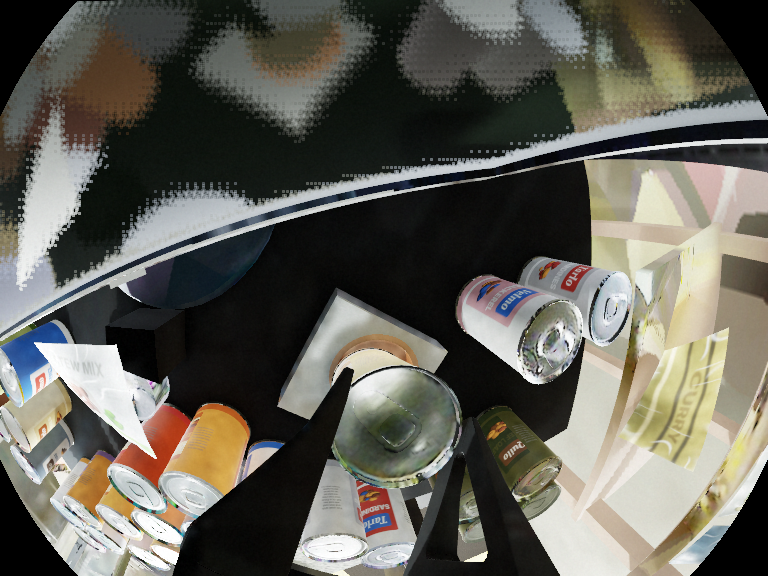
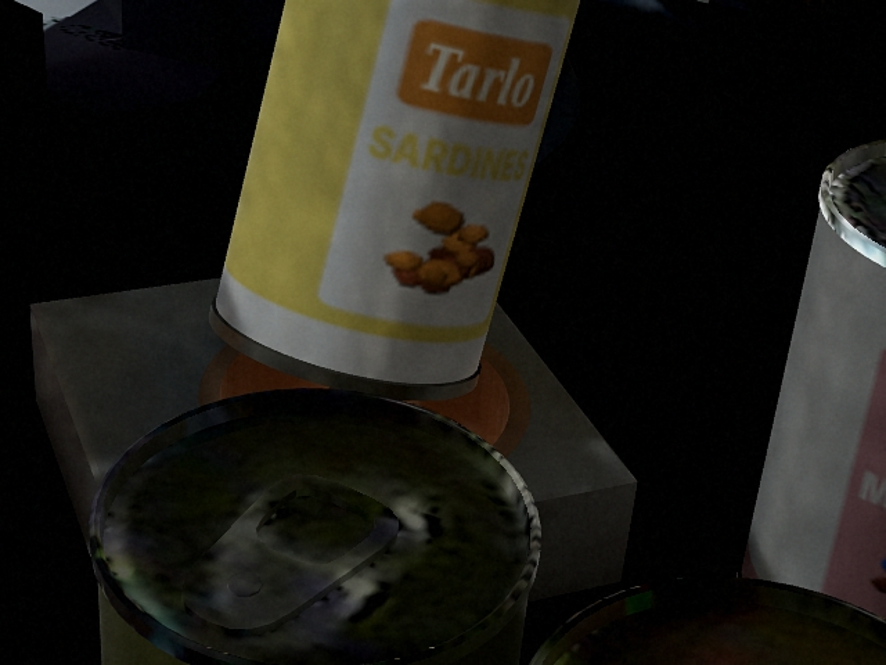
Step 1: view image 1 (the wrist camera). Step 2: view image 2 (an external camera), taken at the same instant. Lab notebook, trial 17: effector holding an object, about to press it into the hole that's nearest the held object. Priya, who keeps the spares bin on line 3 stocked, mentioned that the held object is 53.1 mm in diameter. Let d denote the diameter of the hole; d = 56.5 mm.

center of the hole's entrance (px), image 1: (374, 376)
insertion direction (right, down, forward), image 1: [-0.19, -0.20, 0.96]
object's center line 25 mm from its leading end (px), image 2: (375, 223)
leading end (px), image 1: (370, 386)
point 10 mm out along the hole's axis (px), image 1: (377, 383)

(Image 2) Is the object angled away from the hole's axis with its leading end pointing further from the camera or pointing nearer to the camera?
nearer

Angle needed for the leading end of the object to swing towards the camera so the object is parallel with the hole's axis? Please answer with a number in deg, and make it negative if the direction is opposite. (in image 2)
-16

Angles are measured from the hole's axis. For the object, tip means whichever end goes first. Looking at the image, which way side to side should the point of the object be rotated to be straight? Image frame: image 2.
Right

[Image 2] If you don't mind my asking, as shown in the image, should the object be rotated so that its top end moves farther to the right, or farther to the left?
Its top end should move 11° farther to the left.
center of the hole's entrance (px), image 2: (365, 395)
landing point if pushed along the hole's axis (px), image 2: (342, 389)
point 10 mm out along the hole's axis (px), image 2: (368, 352)
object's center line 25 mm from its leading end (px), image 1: (376, 395)
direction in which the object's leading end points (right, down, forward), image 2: [-0.25, 0.93, 0.27]

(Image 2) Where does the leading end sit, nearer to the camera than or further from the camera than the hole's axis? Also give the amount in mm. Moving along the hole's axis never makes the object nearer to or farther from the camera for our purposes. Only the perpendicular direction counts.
further, 2 mm

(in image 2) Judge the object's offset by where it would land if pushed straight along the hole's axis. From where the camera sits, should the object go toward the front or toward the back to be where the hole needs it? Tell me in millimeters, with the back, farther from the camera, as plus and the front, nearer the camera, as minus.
-2 mm
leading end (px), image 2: (344, 345)
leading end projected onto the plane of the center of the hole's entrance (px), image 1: (368, 379)
